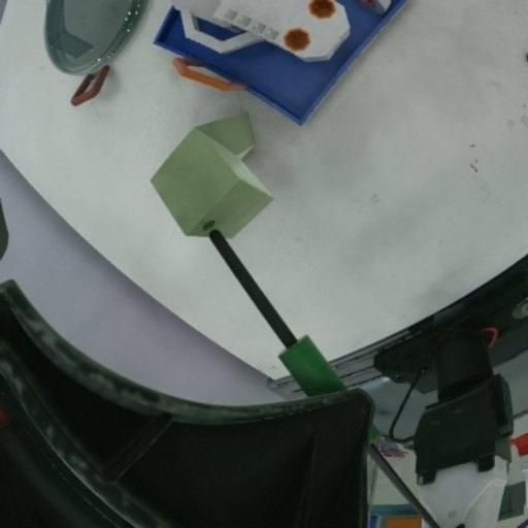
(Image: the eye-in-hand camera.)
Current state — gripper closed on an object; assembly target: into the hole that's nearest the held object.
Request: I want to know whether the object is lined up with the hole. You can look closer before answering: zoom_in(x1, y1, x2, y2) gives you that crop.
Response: zoom_in(160, 180, 270, 290)
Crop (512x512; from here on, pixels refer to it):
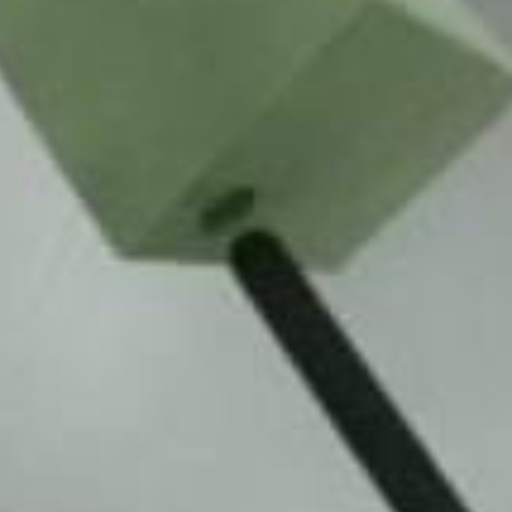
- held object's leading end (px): [242, 236]
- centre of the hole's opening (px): [227, 210]
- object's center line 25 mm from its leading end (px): [380, 438]
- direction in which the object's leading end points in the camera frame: [-0.58, -0.79, 0.23]
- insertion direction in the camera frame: [-0.60, -0.78, 0.18]
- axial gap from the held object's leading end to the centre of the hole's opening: 2 mm
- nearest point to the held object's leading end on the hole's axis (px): [238, 225]
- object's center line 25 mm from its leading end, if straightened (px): [388, 436]
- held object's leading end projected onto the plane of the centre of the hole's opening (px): [231, 221]

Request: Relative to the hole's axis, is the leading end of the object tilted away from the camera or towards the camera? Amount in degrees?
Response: away, 2.7°

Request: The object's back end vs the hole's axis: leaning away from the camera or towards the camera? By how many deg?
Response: towards, 2.7°

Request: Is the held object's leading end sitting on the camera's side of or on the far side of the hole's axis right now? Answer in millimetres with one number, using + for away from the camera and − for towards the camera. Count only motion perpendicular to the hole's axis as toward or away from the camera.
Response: 3

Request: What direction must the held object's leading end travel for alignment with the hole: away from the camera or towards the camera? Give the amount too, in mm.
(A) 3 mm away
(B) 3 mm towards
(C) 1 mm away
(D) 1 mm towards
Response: B
